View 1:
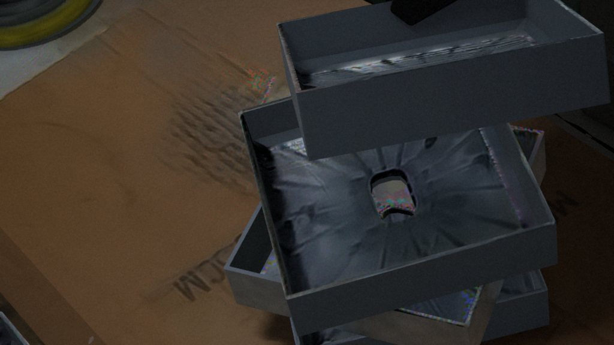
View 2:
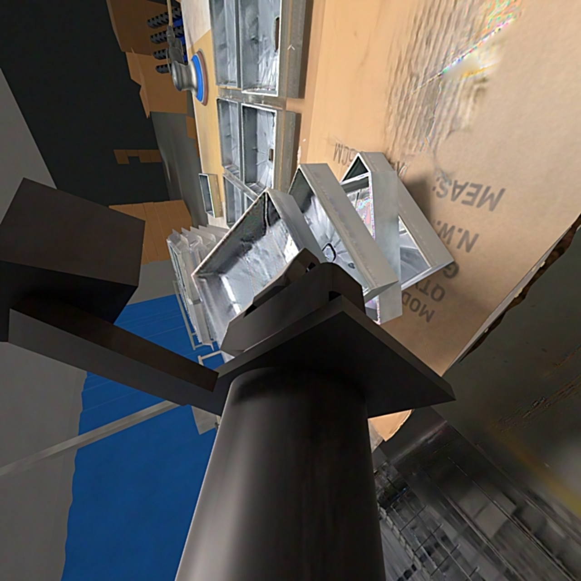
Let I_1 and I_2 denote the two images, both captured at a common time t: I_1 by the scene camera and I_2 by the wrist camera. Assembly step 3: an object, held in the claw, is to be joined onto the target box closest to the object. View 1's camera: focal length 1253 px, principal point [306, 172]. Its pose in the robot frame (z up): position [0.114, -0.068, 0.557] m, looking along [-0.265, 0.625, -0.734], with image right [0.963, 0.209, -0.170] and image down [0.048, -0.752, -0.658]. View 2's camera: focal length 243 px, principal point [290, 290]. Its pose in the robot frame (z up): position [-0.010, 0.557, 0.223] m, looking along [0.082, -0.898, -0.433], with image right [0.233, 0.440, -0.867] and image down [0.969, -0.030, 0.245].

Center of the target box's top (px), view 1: [386, 163]
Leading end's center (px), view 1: [432, 91]
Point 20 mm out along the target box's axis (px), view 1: [381, 136]
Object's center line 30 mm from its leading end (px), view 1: [423, 30]
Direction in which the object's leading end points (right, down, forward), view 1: [0.18, 0.92, 0.35]
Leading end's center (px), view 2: [275, 298]
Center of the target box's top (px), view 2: [303, 262]
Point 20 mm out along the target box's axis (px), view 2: [287, 266]
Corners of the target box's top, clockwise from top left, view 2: [299, 162], [372, 290], [307, 337], [266, 247]
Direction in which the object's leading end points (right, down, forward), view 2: [0.61, -0.08, 0.79]
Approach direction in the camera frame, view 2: [0.87, -0.25, 0.43]
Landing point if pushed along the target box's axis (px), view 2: [313, 286]
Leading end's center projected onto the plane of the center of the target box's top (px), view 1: [441, 153]

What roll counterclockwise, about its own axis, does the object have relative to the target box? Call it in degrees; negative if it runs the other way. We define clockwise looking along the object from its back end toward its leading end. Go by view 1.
-2

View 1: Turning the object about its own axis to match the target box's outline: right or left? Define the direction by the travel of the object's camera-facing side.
Right

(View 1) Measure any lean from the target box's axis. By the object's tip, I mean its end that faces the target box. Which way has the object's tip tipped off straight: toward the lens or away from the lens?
Toward the lens, by 27°.

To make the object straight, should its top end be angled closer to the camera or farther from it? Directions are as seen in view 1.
It should be angled closer to the camera.

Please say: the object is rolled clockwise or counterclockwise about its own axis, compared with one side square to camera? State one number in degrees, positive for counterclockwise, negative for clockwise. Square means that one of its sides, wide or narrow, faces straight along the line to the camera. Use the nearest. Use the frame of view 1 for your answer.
+8

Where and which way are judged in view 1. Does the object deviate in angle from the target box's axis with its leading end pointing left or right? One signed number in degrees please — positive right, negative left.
0

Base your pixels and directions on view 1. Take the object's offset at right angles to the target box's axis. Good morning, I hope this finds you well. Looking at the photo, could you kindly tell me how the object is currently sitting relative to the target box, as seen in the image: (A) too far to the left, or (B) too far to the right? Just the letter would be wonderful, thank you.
B

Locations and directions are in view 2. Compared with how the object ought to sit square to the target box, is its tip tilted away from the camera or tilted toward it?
Away from the camera

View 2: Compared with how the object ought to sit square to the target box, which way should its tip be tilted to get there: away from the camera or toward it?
Toward it
